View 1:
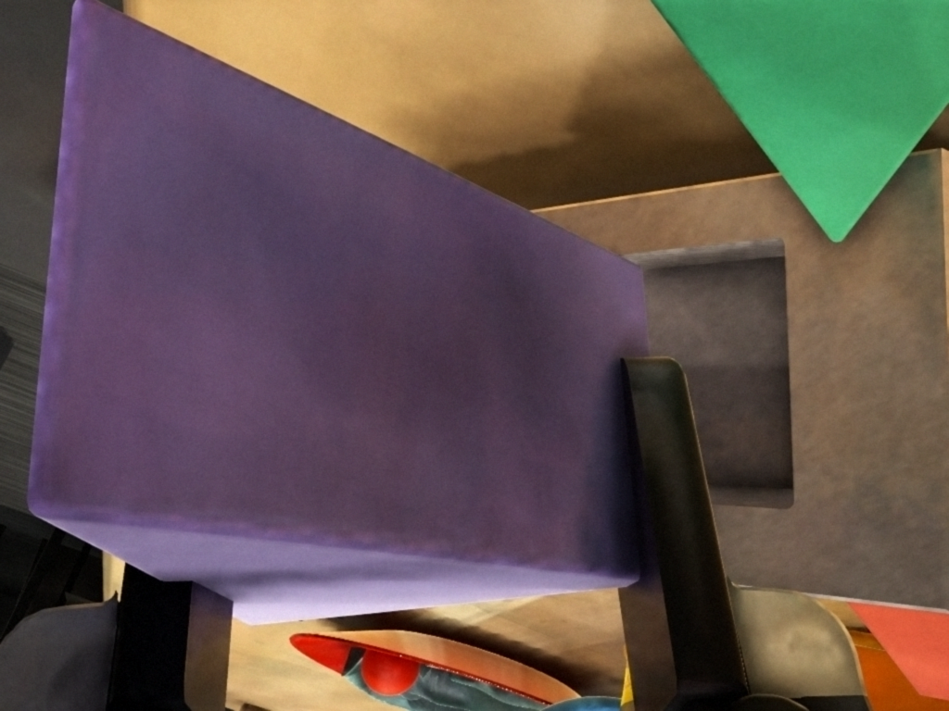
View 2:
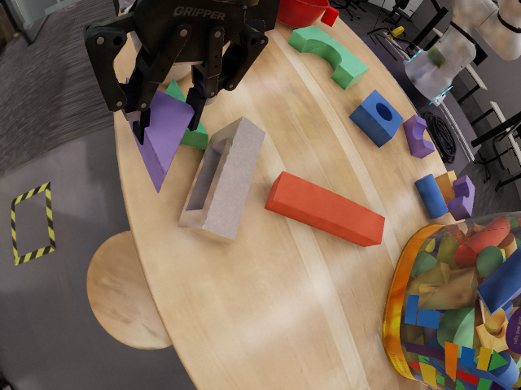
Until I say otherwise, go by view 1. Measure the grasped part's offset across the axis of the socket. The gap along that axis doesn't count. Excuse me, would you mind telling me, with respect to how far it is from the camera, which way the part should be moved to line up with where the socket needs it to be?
Farther from the camera
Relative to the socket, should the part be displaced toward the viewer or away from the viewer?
Away from the viewer
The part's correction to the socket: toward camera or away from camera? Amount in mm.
Away from camera, 2.1 mm.
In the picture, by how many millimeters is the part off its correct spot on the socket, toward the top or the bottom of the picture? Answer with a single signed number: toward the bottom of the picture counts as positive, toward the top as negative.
+11.7 mm
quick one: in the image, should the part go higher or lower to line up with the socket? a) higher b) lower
a
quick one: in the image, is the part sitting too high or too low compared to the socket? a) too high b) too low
b
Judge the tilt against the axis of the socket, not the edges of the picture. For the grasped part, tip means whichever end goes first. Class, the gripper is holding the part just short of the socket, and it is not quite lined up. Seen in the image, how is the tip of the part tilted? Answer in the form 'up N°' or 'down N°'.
down 11.7°
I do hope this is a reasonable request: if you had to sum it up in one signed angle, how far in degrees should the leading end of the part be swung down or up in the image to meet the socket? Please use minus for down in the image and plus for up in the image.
+11.7°
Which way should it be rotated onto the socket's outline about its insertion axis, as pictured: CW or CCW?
CW
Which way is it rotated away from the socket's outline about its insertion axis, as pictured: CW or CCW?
CCW
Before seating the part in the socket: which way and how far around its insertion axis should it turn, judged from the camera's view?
clockwise 11.0°
